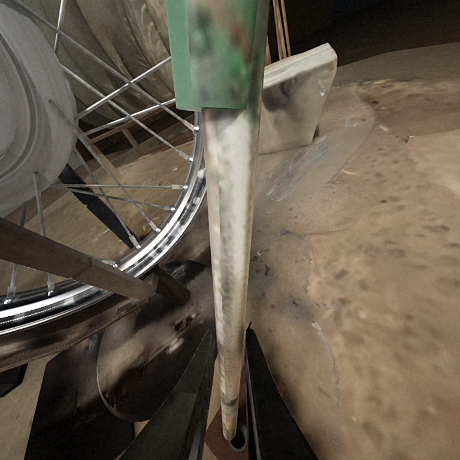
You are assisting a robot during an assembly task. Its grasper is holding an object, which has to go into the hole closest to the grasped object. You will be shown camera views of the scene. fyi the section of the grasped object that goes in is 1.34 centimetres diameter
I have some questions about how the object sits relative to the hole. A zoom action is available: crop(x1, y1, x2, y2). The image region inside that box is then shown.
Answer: crop(180, 360, 280, 460)
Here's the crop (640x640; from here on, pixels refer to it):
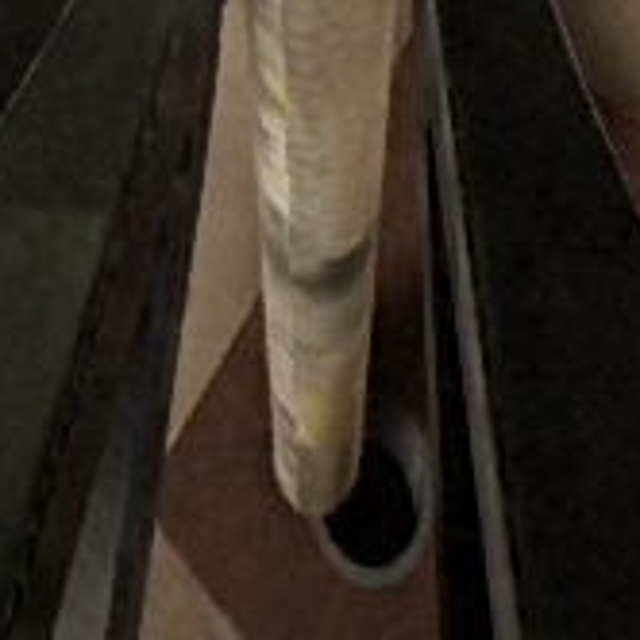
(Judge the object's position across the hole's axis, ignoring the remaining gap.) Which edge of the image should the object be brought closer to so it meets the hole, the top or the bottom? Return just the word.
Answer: bottom
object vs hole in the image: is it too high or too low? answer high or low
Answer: high
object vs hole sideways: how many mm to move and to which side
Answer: 8.3 mm, right
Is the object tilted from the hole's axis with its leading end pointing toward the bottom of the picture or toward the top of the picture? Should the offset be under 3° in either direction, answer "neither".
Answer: neither
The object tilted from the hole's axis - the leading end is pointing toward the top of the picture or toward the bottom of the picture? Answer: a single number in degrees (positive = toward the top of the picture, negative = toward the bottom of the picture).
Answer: -1
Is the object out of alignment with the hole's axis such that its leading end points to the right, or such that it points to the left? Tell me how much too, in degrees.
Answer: 0°
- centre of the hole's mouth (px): (370, 484)
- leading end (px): (317, 450)
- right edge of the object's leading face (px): (360, 450)
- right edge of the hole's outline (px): (424, 484)
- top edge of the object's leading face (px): (317, 387)
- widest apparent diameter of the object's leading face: 128 px
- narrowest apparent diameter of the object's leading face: 85 px
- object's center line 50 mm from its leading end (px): (319, 351)
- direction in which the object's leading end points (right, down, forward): [-0.01, 0.86, 0.51]
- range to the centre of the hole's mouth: 26.8 cm
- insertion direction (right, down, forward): [-0.01, 0.85, 0.52]
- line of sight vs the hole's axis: 9°
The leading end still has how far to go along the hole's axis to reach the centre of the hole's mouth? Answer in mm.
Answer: Unclear when looking along the axis: probably 0 to 8 mm. A look from the side would help.
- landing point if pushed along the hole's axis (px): (317, 452)
